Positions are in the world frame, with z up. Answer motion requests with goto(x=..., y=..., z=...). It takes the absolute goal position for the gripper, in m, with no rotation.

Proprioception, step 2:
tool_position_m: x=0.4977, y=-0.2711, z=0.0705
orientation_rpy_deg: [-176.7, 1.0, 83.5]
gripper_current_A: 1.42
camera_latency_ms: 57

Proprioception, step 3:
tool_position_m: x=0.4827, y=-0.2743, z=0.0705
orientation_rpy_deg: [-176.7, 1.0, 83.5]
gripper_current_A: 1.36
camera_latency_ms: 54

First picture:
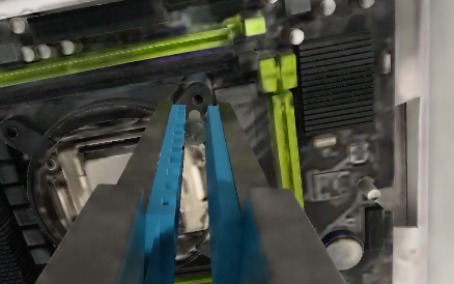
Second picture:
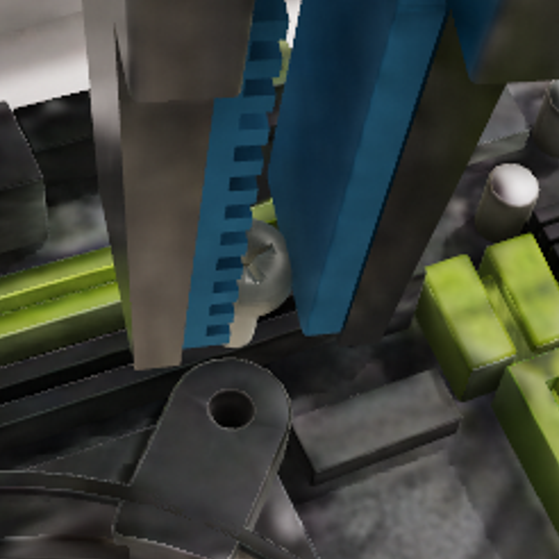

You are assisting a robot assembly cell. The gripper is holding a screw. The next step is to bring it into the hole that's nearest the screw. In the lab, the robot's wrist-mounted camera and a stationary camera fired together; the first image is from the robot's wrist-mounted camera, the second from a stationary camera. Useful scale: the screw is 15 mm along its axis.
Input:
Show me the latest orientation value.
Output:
[-176.7, 1.0, 83.5]
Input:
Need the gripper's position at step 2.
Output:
x=0.4977, y=-0.2711, z=0.0705
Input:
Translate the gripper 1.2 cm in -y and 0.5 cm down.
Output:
goto(x=0.4827, y=-0.2863, z=0.0655)
